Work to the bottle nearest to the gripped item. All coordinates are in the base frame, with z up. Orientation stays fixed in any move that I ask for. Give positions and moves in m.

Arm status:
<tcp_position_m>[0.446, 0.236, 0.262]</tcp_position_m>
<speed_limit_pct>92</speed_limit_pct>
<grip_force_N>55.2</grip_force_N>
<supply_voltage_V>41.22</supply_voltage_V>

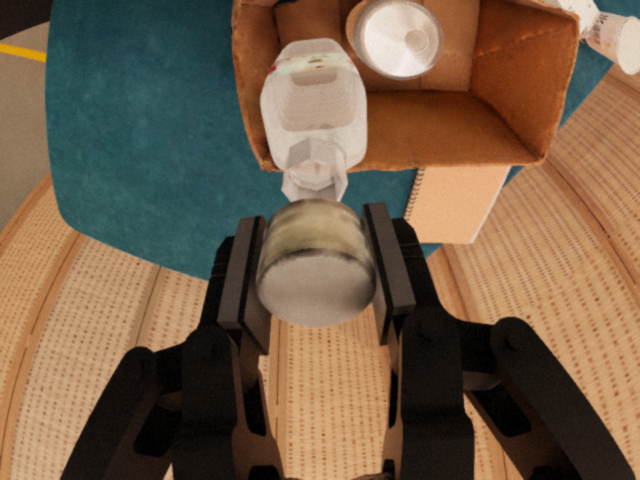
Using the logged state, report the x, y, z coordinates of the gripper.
[0.446, 0.236, 0.262]

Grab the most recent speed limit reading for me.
92%
